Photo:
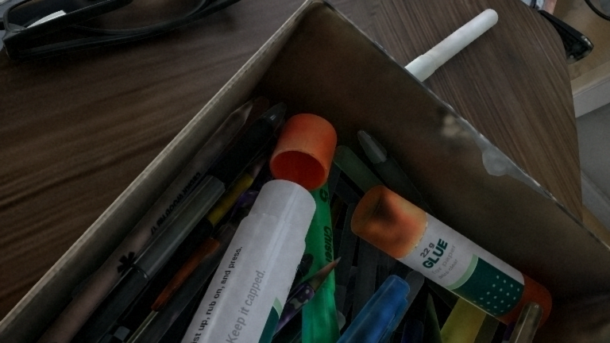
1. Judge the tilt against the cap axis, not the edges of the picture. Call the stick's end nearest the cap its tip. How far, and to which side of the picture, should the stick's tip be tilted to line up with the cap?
4° to the left
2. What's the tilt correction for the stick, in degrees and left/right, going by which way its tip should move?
4° left
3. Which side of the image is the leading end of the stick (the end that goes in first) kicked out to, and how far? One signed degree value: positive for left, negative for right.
-4°
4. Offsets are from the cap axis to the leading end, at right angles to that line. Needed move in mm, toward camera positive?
-5.4 mm
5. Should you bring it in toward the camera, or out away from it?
Out away from it
